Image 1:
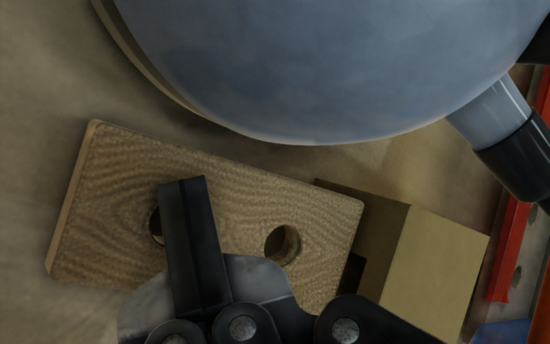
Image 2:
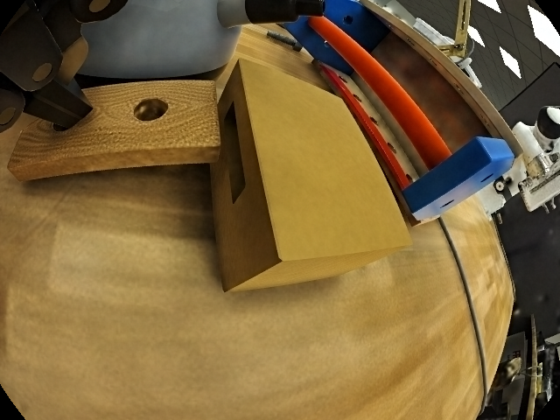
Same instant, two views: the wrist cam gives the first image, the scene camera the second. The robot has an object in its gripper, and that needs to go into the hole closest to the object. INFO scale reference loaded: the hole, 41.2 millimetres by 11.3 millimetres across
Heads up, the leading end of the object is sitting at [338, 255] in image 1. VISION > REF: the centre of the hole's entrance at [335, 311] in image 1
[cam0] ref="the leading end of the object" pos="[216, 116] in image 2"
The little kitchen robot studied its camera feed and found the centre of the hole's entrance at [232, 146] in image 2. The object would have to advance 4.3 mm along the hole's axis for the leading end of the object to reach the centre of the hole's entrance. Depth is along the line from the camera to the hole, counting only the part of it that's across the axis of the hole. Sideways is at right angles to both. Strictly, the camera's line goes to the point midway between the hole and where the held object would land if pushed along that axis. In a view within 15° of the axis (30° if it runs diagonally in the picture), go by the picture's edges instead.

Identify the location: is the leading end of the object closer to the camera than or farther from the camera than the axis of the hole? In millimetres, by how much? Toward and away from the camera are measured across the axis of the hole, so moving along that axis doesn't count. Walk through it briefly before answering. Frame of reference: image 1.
Image 1: leading end at [338, 255], hole at [335, 311]
Image 2: leading end at [216, 116], hole at [232, 146]
Let g be the gap along the axis, d the offset away from image 1's camera, and s the offset downward in image 1
s ≈ -18.5 mm
In image 1 it looks 0.4 mm out along the axis: 0.6 g + 0.8 d + 0.07 s = 0.4
In image 2 it looks 8.7 mm out along the axis: 0.95 g + 0.17 d - 0.26 s = 8.7
Solving: g = 4.3 mm, d = -1.1 mm
Final answer: closer, 1.1 mm
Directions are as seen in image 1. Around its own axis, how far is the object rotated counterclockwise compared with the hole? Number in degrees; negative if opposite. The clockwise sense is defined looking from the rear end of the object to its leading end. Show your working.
Across its leading end, its midline runs from [320, 311] to [356, 199]
Matched to the hole, that would run from [321, 312] to [355, 198]
So it's rolled about 2° clockwise
Final answer: -2
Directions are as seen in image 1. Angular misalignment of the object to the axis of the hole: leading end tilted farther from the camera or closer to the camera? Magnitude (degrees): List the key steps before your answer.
If it were straight, the object would be seen about 38° from end-on
It's seen about 49° from end-on
Its rear end leans 49 - 38 = 11° farther from the camera, so its leading end points closer to the camera
Final answer: closer, 11°
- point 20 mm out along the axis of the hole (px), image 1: [297, 307]
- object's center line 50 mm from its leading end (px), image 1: [209, 227]
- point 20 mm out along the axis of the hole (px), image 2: [176, 137]
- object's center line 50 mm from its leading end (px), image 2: [97, 123]
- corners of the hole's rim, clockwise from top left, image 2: [233, 99], [245, 186], [232, 205], [223, 119]
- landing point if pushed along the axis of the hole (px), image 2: [226, 118]
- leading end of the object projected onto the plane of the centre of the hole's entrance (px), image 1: [346, 257]
